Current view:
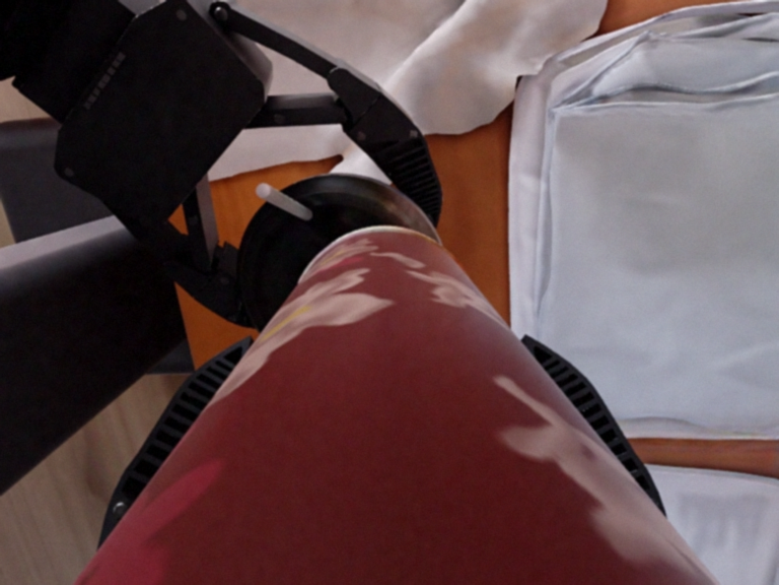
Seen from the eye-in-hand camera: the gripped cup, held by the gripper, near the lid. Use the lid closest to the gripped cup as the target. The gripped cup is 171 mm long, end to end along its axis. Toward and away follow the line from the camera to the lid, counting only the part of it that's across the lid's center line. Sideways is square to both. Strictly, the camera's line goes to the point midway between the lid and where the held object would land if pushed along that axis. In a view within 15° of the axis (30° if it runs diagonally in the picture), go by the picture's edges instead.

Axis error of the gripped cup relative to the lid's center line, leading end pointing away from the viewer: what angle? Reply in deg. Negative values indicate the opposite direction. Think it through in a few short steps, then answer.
Leading end at (385,310)
50 mm back along its center line: (386,376)
If it were straight, that would be at (363,376)
The difference has a component of 8.9 px toward the viewer
At about 3.17 px/mm, that's 8.9 / 3.17 = 2.8 mm
Its tail end leans asin(2.8 / 50) = 3° that way, so its leading end points away from the viewer
=> 3
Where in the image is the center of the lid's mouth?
(337,290)
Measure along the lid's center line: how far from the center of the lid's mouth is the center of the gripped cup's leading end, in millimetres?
17.6 mm
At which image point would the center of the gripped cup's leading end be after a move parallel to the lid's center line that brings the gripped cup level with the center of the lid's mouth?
(390,294)
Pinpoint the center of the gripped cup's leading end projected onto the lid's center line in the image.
(327,306)
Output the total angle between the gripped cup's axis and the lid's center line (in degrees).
7°
